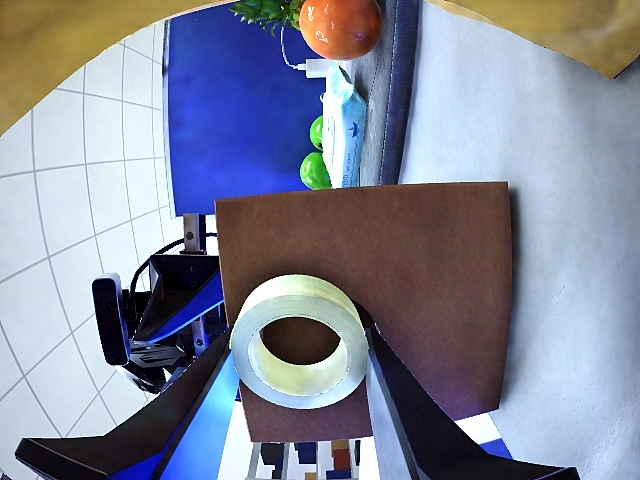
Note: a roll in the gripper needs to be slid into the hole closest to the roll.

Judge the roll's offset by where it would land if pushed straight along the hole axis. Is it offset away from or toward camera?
Toward

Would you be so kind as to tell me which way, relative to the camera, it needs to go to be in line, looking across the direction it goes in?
Away from the camera

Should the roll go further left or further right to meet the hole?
right

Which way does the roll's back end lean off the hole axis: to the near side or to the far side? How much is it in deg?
10 degrees to the far side

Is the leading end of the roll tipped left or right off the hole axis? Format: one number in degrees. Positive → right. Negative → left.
-1
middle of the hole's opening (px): (320, 350)
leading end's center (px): (300, 331)
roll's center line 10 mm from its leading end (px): (298, 346)
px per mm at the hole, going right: 2.6
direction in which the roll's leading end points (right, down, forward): [-0.02, -0.23, 0.97]
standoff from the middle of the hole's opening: 4.4 mm
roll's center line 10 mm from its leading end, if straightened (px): (298, 341)
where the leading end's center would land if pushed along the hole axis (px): (300, 327)
